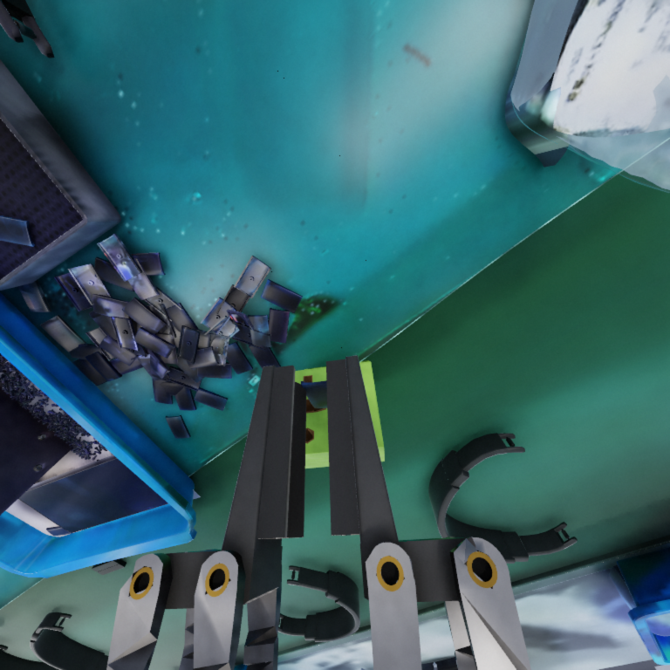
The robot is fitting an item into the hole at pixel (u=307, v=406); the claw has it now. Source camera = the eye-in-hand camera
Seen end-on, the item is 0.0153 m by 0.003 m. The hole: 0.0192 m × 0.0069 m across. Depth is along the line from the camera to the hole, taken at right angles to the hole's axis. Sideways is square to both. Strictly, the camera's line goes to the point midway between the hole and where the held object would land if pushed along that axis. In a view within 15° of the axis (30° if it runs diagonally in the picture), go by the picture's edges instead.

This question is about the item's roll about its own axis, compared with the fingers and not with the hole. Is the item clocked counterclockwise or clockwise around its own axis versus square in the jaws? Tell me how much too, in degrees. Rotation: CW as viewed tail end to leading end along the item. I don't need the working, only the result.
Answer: 0°
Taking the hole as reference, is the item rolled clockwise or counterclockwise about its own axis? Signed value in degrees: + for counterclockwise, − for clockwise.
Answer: 0
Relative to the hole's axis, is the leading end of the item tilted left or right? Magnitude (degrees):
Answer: 0°
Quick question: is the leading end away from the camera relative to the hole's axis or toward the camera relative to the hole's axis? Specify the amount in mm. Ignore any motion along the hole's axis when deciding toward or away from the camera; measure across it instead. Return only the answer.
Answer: 13.2 mm toward
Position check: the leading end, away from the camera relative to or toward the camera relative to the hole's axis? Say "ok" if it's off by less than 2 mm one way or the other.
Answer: toward
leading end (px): [328, 405]
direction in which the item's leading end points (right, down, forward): [0.15, 0.58, 0.80]
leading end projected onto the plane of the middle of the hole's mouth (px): [333, 415]
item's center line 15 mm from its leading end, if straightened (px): [323, 393]
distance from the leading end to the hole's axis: 16.5 mm
